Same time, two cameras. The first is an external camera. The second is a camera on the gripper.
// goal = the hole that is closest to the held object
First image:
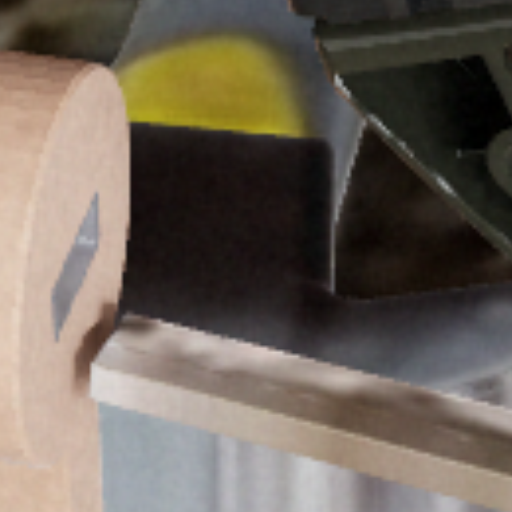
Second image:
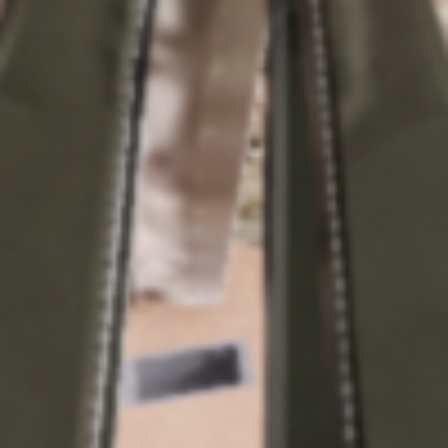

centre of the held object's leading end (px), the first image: (103, 354)
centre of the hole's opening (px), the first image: (76, 266)
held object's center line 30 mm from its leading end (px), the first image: (407, 433)
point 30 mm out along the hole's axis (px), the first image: (393, 312)
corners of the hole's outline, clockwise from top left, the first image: (93, 201), (96, 245), (58, 332), (55, 288)
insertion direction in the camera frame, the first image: [-0.95, -0.13, 0.29]
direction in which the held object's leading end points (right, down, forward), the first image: [-0.91, -0.22, 0.34]
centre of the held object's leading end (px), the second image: (179, 291)
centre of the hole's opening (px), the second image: (186, 372)
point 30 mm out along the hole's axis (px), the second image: (171, 253)
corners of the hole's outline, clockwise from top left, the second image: (129, 362), (236, 343), (243, 383), (135, 403)
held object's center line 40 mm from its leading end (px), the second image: (196, 88)
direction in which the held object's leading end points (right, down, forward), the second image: [-0.12, 0.58, 0.81]
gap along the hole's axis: 2.3 mm
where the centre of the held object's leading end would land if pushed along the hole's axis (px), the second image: (180, 300)
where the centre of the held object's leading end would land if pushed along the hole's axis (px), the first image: (79, 350)
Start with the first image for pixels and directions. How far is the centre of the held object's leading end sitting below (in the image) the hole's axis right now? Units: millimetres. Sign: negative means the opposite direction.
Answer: 7.7
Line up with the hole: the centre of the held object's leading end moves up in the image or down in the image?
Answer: up
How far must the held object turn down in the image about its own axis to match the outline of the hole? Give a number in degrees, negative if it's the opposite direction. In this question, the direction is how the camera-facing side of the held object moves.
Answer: 11.7
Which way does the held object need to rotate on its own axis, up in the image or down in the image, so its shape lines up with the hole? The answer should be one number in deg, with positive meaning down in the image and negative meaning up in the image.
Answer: 11.7
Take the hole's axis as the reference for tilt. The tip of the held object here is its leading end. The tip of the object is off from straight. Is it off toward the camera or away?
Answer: away
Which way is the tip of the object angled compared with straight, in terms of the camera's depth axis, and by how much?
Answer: Away from the camera, 3.0°
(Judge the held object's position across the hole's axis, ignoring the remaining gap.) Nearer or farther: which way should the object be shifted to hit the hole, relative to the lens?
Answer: Nearer
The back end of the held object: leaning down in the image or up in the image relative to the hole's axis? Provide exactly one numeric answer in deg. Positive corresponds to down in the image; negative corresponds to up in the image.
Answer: 5.8
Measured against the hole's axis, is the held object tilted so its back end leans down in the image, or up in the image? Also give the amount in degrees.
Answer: down, 5.8 deg
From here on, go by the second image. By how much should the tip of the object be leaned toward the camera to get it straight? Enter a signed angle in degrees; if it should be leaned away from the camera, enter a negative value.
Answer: -2.6°
